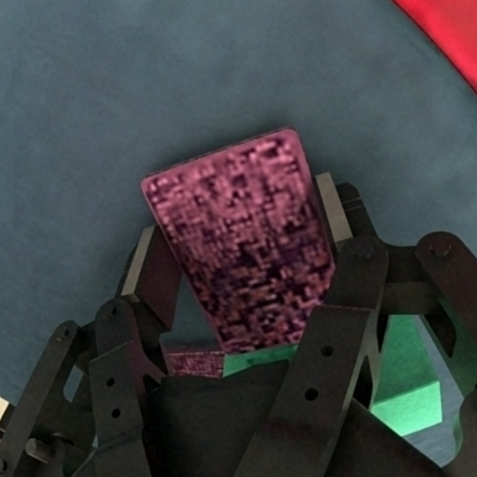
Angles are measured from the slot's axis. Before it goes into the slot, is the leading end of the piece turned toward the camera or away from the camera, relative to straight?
toward

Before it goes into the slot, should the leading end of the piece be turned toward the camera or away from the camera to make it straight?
away

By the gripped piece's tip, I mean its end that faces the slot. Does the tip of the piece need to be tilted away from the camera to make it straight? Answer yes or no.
yes

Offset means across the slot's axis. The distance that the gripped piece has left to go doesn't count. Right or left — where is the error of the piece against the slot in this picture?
Left

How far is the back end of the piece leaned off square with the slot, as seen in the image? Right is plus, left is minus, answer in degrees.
7°

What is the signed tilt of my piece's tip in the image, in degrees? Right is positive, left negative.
-7°
